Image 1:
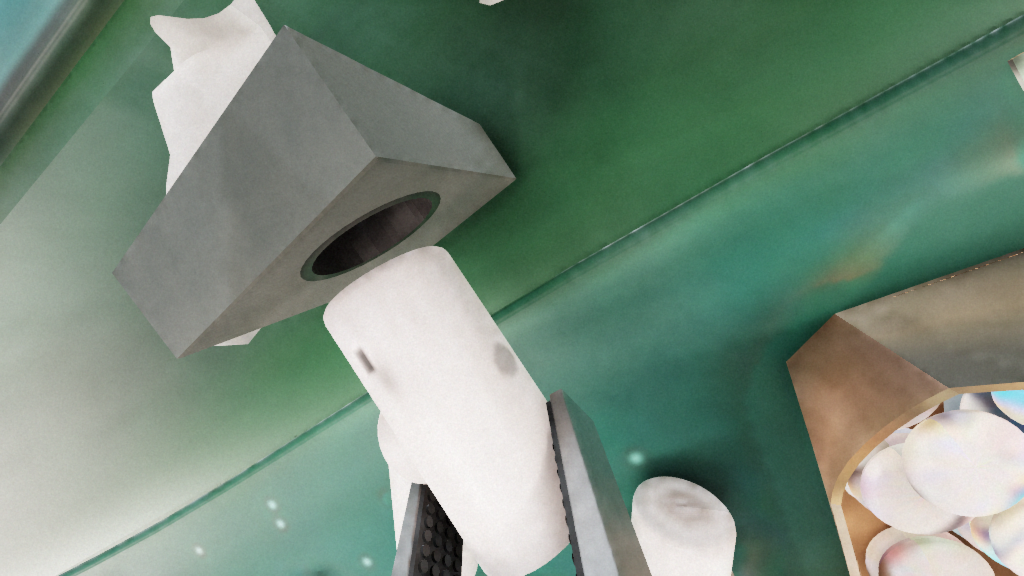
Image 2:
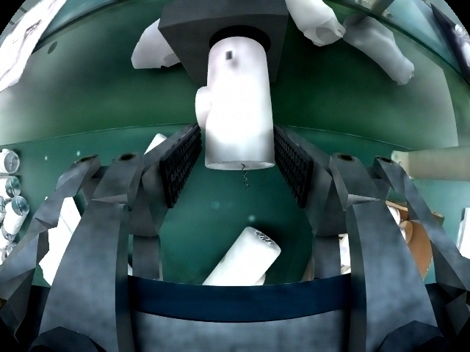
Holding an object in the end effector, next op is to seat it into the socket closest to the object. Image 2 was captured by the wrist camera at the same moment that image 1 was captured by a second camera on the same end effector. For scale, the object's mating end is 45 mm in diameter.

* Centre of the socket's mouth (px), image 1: x=376, y=237
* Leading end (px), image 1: x=385, y=280
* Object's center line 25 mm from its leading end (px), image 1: x=426, y=342
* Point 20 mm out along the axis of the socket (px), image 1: x=409, y=285
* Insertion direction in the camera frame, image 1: [-0.57, -0.82, -0.05]
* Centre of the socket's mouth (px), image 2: x=240, y=45
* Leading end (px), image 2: x=237, y=53
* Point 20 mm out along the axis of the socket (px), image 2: x=240, y=63
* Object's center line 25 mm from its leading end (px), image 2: x=238, y=77
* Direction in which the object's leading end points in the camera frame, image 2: [-0.02, -1.00, 0.08]
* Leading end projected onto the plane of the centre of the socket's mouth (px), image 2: x=237, y=40
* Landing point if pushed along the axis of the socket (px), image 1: x=359, y=243
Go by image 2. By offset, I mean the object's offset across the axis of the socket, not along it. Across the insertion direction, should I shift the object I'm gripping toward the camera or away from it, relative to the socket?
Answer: I should shift it away from the camera.
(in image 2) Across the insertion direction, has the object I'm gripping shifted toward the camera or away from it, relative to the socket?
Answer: It has shifted toward the camera.
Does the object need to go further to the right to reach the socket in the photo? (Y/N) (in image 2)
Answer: Y
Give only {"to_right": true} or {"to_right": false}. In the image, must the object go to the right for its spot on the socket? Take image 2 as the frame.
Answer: {"to_right": true}
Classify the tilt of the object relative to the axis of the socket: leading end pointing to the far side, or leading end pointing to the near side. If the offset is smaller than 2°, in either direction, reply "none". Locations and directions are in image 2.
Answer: Far side
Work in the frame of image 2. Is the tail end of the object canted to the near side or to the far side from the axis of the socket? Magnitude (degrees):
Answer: Near side, 5°
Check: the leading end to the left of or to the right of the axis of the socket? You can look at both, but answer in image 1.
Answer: Left
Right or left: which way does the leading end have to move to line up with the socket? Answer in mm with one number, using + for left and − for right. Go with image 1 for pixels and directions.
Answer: -5.6
